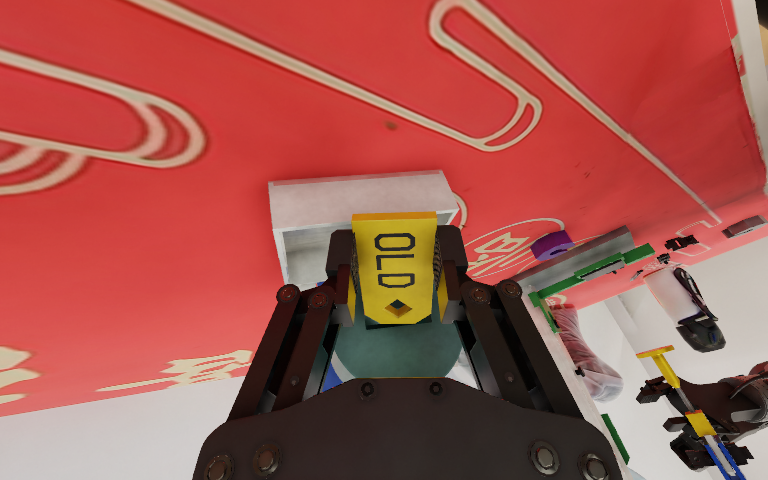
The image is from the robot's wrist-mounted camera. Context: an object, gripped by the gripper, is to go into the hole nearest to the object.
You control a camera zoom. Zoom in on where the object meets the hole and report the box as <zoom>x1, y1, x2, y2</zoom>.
<zoom>290, 170, 520, 400</zoom>
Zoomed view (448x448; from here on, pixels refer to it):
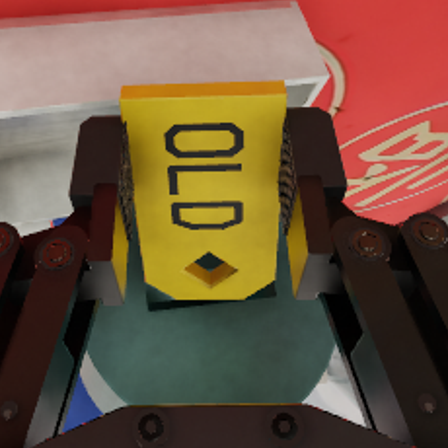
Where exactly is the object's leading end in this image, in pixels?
(210, 291)
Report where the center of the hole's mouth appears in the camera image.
(211, 286)
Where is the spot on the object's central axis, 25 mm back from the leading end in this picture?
(207, 220)
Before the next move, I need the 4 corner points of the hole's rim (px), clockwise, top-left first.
(143, 276), (269, 263), (277, 296), (148, 311)
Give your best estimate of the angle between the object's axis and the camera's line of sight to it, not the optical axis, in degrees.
36.8
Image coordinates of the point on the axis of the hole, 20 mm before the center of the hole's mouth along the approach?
(228, 261)
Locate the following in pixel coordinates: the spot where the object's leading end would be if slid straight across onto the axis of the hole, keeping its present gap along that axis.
(218, 276)
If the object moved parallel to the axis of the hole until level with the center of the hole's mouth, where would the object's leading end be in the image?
(203, 301)
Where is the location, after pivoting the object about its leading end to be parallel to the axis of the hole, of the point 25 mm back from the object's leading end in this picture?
(234, 257)
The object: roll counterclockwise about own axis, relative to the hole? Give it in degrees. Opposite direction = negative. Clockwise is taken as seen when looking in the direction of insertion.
-11.5
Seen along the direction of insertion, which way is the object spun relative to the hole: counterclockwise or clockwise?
It's spun clockwise.
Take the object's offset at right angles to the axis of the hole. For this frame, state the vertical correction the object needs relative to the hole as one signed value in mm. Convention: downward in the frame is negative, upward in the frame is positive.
+3.8 mm
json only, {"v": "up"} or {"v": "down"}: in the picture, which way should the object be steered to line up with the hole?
{"v": "up"}
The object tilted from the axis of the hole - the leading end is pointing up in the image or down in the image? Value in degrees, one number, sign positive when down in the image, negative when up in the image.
+20.7
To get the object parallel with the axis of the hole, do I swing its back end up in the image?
no
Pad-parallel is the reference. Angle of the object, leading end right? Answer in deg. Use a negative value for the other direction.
+0.1
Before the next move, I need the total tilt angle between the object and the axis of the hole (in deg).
24.0
